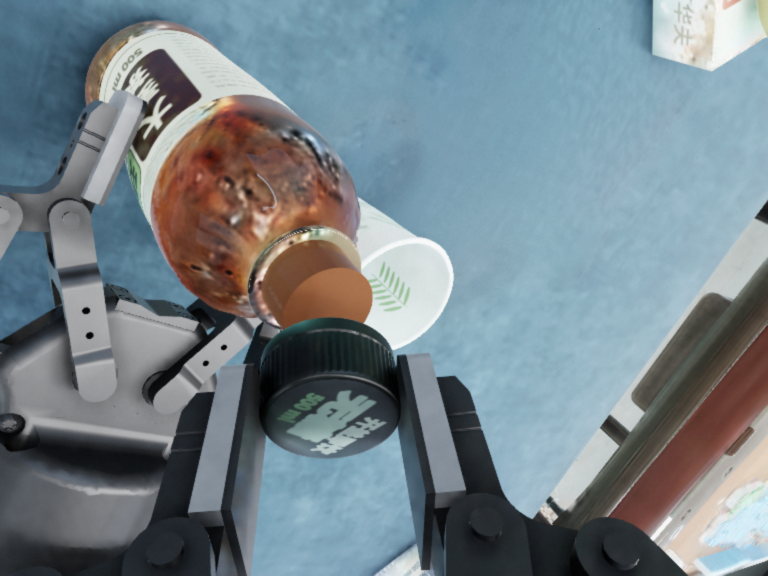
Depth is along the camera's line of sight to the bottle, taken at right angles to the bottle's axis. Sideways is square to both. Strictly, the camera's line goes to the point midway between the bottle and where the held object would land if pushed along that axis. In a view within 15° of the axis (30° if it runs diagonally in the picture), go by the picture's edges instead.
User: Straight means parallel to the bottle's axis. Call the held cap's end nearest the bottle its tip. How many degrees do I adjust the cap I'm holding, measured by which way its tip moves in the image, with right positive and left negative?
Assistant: -22.5°
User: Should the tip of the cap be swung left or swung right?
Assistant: It should be swung left.
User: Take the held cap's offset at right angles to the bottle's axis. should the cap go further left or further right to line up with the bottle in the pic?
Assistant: further right
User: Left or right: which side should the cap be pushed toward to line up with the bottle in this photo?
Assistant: right
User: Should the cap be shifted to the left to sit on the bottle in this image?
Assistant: No
